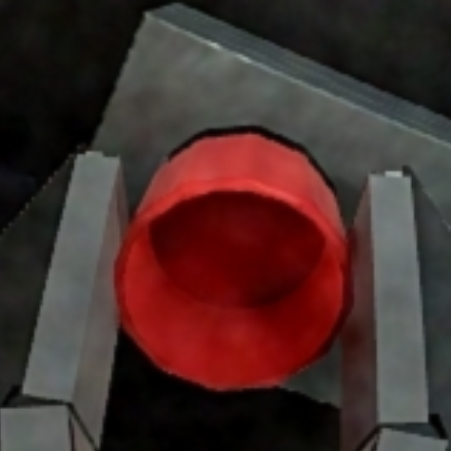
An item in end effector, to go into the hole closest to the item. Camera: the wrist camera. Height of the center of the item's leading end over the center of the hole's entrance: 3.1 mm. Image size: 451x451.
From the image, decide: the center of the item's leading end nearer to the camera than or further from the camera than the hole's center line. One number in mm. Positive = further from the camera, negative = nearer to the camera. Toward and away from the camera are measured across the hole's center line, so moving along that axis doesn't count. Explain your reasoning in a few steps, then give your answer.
Leading end at [239, 226], hole at [240, 220]
Gap along the axis ≈ 3.1 mm
Pushed straight in, it lands at [240, 220]
Its miss has a component of 0.0 px further from the camera
Scale that way ≈ 4.97 px/mm
Offset = 0.0 / 4.97 = 0.0 mm
Answer: 0.0

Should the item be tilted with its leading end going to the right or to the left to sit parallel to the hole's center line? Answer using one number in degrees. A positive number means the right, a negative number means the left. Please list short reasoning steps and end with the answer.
Leading end at [239, 226]
20 mm back along its center line: [235, 269]
If it were straight, that would be at [226, 270]
The difference has a component of 8.7 px to the right
At about 6.44 px/mm, that's 8.7 / 6.44 = 1.4 mm
Its rear end leans asin(1.4 / 20) = 4° that way, so its leading end points to the left
Answer: +4

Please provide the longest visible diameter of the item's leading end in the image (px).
198 px

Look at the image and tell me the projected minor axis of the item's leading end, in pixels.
178 px

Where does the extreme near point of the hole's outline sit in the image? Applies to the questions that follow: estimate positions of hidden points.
[266, 127]
